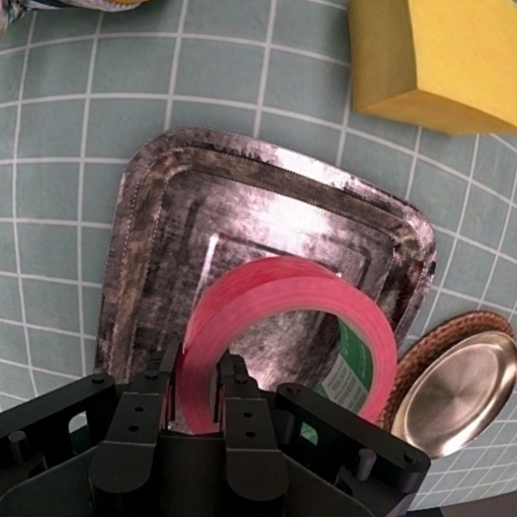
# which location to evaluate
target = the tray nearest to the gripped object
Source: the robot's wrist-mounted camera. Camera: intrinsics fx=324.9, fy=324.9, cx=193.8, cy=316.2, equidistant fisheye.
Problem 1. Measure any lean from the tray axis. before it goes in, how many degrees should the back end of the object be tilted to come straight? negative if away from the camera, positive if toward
-4°
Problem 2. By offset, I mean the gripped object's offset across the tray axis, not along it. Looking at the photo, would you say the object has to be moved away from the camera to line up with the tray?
Yes
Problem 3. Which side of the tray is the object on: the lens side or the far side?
the lens side
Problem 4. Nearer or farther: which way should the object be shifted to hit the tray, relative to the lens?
Farther
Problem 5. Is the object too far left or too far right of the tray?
right
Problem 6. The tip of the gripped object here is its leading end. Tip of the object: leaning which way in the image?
Left
